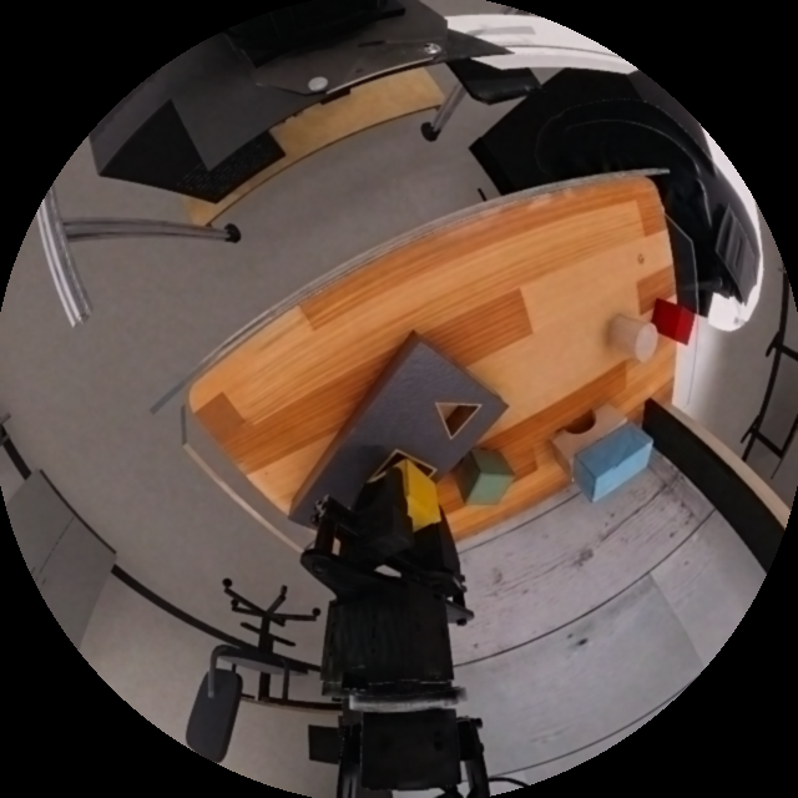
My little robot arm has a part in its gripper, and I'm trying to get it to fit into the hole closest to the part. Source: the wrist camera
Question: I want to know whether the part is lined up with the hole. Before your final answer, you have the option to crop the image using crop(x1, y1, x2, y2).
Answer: crop(330, 400, 460, 530)
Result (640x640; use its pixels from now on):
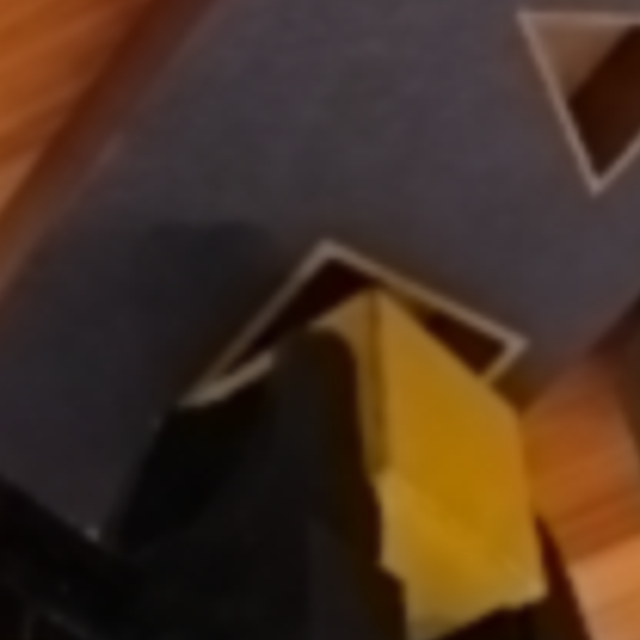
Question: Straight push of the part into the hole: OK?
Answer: Not yet. Tilt the part's back end 5° right, pivoting on its leading end. Roll it 14° counterclockwise, as seen from its back end. Shift the part 3 mm farther from the camera. Then guide it straight in.
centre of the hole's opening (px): (353, 376)
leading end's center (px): (356, 403)
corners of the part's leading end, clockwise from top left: (191, 395), (371, 277), (517, 407), (342, 510)
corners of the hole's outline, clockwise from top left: (327, 253), (511, 345), (375, 481), (195, 404)
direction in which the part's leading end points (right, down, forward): [-0.03, -0.46, 0.89]
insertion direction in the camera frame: [-0.11, -0.45, 0.88]
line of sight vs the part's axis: 44°
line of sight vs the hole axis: 43°
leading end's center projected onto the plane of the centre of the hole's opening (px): (348, 358)
